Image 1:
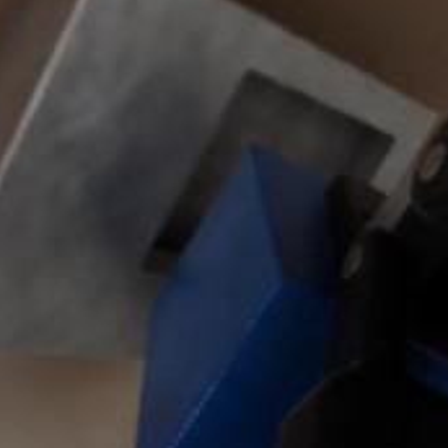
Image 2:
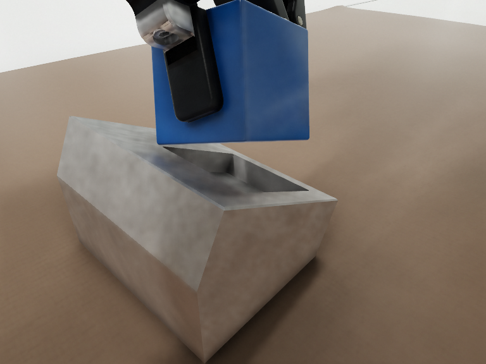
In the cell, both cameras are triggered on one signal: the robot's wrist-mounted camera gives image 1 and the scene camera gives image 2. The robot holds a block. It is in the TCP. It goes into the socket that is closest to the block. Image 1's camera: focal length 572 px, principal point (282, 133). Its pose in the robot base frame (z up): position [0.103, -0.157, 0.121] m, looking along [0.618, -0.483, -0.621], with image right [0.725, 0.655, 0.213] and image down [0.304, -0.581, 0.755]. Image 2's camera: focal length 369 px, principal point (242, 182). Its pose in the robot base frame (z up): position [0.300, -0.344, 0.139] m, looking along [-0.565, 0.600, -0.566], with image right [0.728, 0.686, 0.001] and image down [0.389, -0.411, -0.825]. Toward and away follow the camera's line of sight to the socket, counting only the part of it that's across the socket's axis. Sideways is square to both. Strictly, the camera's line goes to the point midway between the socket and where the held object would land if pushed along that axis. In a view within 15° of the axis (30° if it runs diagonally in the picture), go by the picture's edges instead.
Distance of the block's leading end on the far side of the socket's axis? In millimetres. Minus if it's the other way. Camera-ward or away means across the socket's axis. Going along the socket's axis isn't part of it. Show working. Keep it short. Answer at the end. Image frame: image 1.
Image 1: leading end at (288, 266), socket at (278, 198)
Image 2: leading end at (235, 142), socket at (238, 169)
Let g be the gap along the axis, d the offset away from image 1's camera, and s the offset to the right in image 1
s ≈ -9.4 mm
In image 1 it looks 13.3 mm out along the axis: 0.69 g + 0.72 d + 0.03 s = 13.3
In image 2 it looks 10.7 mm out along the axis: 0.98 g - 0.18 d + 0.1 s = 10.7
Solving: g = 13.0 mm, d = 6.4 mm
Answer: 6.4
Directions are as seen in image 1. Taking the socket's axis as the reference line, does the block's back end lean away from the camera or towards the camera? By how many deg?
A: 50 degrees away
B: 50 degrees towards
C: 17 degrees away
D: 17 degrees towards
D
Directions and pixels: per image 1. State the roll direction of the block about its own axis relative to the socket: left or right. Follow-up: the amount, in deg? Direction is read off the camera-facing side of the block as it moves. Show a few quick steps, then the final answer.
Across its leading end, its midline runs from (196, 228) to (371, 301)
Matched to the socket, that would run from (196, 227) to (371, 302)
So it's rolled about 1° left
Answer: left, 1 degree
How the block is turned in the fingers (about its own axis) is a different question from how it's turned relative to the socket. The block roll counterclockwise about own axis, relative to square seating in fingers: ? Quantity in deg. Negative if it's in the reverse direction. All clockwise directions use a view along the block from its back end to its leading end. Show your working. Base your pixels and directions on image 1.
Across its leading end, its midline runs from (196, 228) to (371, 301)
Square in the fingers, that would run from (195, 229) to (372, 300)
So it's rolled about 1° clockwise
Answer: -1
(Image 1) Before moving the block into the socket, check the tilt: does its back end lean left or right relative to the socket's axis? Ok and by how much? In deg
left, 14 degrees
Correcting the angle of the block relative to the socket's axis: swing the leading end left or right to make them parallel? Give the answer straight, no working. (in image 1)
left
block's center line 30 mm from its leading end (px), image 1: (313, 358)
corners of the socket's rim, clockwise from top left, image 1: (246, 66), (397, 137), (302, 297), (137, 270)
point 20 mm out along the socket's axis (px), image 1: (321, 242)
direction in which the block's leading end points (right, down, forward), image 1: [-0.14, -0.37, 0.92]
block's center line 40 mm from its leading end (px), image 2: (231, 49)
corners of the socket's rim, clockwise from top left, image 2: (160, 146), (232, 153), (310, 190), (246, 192)
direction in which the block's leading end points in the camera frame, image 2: [0.03, 0.99, 0.10]
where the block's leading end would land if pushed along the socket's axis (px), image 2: (226, 170)
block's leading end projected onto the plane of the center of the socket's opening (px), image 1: (263, 236)
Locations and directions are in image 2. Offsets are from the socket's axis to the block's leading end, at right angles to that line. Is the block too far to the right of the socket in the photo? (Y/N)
N
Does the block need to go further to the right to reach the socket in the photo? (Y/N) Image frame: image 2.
Y
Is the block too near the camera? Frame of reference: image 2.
Yes
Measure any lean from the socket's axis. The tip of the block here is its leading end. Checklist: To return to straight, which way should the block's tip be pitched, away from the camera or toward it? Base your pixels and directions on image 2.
The tip should be pitched 8° away from the camera.
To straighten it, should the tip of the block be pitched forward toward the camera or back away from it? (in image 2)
The tip should be pitched back away from the camera.
